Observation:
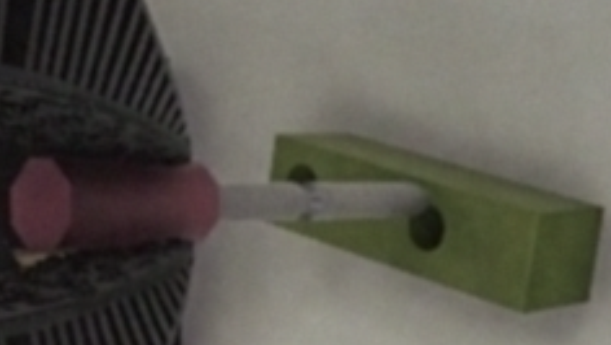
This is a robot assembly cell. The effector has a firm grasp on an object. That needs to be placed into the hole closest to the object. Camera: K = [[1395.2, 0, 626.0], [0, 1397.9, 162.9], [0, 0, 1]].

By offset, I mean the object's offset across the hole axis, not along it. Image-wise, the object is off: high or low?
High
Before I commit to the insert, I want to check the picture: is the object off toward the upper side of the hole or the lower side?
It's off toward the upper side in the picture.
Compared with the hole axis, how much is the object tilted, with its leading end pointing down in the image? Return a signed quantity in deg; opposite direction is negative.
1.7
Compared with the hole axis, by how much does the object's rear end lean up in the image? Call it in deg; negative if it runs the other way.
1.7
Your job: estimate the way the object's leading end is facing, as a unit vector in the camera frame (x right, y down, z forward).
[0.49, 0.01, 0.87]
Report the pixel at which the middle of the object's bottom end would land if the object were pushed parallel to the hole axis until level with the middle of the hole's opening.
(426, 199)
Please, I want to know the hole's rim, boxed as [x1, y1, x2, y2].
[408, 203, 444, 252]
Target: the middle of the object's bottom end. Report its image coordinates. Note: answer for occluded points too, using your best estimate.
(424, 199)
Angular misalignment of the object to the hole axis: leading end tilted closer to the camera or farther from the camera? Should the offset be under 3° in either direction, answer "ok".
Farther
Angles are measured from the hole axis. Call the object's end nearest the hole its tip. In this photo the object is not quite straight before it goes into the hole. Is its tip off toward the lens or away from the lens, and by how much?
Away from the lens, 4.2°
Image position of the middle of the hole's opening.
(426, 227)
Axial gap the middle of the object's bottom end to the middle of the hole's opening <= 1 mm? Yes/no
Yes
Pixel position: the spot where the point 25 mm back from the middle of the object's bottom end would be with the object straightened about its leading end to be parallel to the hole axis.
(323, 206)
